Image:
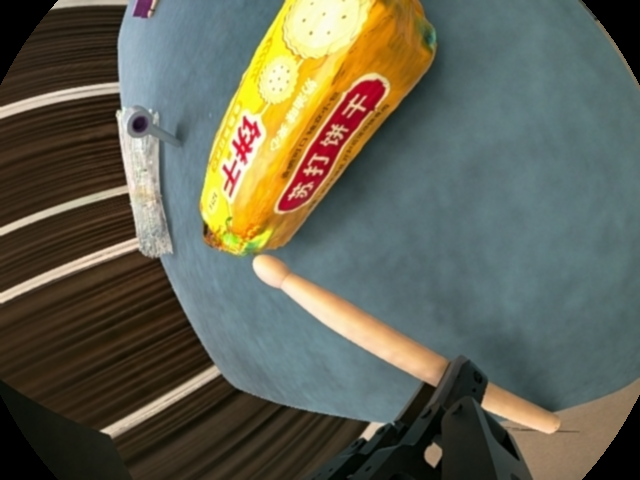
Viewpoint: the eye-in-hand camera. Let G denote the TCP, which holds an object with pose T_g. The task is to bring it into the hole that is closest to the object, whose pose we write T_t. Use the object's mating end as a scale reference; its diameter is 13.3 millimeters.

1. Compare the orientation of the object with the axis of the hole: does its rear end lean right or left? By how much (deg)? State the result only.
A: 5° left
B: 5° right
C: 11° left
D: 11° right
D

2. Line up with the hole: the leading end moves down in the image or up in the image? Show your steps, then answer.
Leading end at x=254, y=259, hole at x=140, y=124
Gap along the axis ≈ 236.4 mm
Pushed straight in, it lands at x=139, y=129
Its miss has a component of 3.9 px down in the image
Scale that way ≈ 0.75 px/mm
Offset = 3.9 / 0.75 = 5.2 mm
Answer: up
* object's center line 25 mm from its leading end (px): x=295, y=286
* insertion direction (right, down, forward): [-0.73, -0.58, 0.36]
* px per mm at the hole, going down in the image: 0.8
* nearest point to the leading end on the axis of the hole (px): x=256, y=250
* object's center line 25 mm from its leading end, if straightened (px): x=288, y=291
